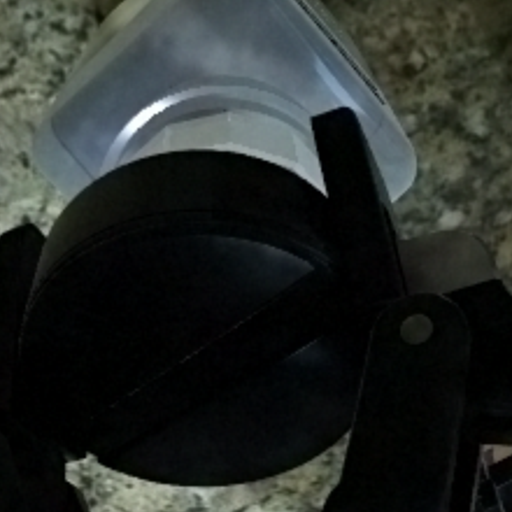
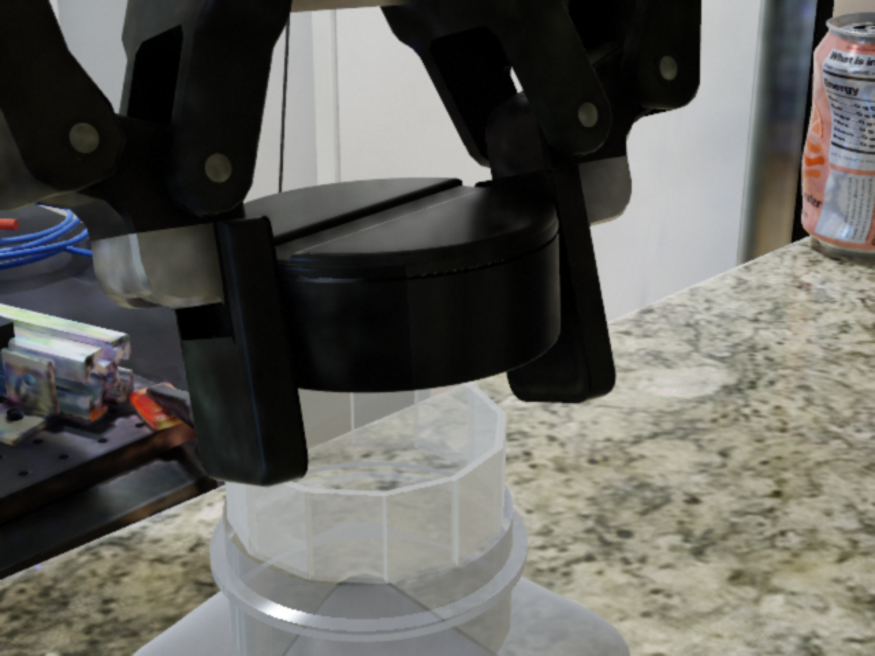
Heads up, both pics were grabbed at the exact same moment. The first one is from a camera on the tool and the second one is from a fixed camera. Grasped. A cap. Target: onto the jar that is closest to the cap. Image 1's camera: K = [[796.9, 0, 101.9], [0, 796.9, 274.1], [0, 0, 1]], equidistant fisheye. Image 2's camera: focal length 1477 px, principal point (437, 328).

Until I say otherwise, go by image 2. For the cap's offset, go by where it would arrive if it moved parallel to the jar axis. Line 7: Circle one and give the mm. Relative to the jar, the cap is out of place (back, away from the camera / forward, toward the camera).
Forward, toward the camera, 4.1 mm

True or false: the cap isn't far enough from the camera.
True

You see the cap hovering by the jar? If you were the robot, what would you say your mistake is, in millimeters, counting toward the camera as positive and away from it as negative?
+4.1 mm

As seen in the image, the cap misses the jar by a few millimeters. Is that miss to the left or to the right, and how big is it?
To the right, 4.5 mm

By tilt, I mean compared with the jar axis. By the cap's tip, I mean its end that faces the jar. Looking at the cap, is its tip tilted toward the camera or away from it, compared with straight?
toward

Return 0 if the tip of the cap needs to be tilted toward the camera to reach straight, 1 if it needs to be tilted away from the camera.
1

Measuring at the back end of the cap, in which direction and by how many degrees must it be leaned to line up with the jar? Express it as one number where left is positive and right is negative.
-2.4°
